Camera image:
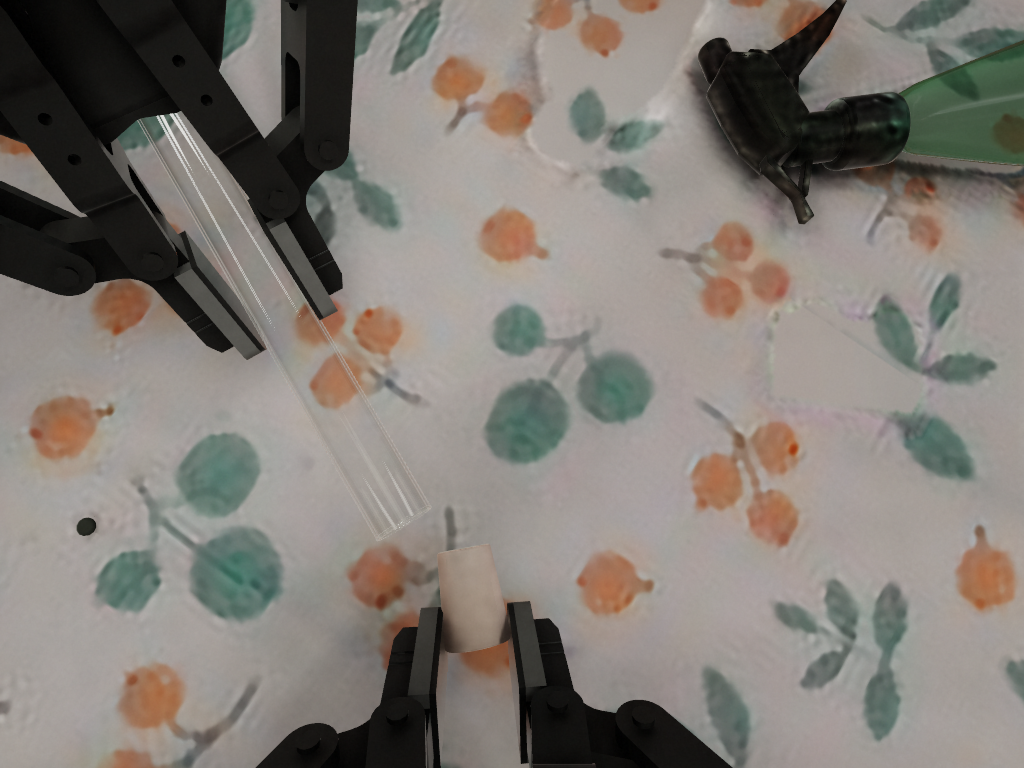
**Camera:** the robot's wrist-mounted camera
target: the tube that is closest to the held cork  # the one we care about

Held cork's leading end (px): (463, 548)
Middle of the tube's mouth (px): (405, 524)
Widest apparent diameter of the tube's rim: 56 px
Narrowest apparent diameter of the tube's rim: 3 px
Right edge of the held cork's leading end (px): (490, 543)
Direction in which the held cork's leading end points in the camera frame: [-0.18, -0.96, 0.23]
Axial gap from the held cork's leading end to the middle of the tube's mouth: 15.7 mm
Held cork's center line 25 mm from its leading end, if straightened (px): (508, 623)
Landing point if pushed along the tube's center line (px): (436, 502)
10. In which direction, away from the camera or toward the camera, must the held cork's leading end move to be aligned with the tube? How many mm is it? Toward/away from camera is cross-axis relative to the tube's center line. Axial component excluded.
Unclear from this view: probably between 0.0 mm and 22.0 mm away. I'd look again from closer, or from another side.
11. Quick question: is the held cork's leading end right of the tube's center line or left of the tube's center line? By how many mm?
Right, 11.4 mm
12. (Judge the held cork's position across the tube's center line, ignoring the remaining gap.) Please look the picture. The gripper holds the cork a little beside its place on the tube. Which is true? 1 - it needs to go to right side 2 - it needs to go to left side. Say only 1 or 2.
2
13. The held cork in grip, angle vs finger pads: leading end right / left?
Left
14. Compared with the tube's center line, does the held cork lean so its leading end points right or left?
Right
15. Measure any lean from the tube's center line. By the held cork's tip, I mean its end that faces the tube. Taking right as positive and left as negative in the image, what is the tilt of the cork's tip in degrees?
22°
